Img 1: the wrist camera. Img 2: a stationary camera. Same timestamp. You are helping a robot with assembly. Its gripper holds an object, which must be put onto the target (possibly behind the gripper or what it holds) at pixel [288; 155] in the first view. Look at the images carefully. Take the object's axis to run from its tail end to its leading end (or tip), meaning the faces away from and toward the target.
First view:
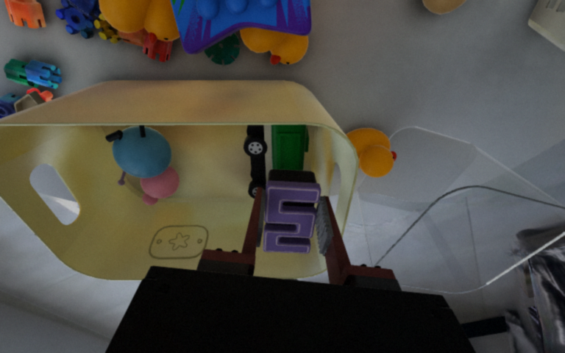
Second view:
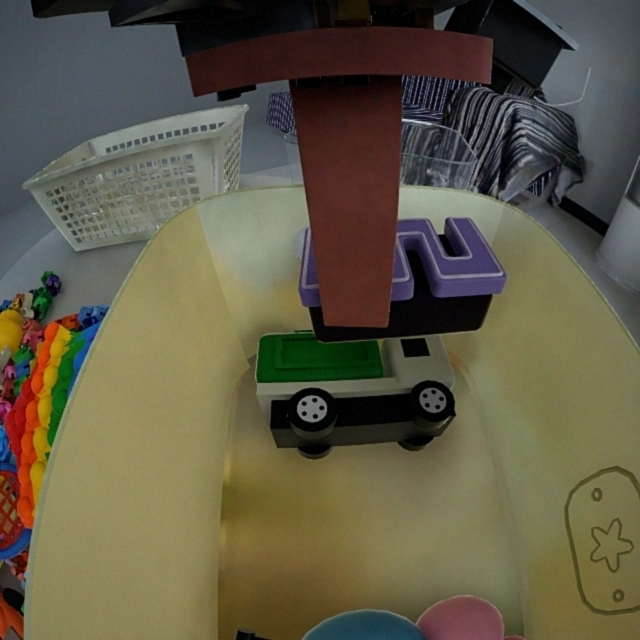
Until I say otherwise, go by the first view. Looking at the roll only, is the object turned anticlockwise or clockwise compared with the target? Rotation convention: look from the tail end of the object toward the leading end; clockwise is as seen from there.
clockwise
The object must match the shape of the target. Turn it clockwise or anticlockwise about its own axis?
anticlockwise
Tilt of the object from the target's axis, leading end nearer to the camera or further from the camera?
further
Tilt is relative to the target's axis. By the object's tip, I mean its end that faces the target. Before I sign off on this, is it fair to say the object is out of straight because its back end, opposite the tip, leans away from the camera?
No
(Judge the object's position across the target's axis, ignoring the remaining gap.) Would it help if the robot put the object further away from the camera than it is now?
No
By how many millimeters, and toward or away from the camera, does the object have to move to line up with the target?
29.1 mm toward the camera.
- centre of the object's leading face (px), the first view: [288, 200]
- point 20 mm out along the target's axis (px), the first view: [289, 169]
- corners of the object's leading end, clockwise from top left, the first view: [269, 167], [313, 170], [304, 228], [266, 226]
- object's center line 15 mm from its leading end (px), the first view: [289, 211]
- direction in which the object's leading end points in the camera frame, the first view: [-0.02, -0.52, 0.85]
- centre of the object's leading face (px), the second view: [395, 305]
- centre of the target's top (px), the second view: [323, 349]
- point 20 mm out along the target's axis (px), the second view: [323, 319]
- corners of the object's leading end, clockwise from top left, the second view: [320, 283], [456, 273], [481, 333], [317, 346]
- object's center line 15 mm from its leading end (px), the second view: [396, 277]
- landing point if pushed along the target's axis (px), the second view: [386, 346]
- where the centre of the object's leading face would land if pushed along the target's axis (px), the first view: [287, 181]
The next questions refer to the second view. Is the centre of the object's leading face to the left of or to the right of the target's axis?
right
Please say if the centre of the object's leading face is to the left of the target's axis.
no
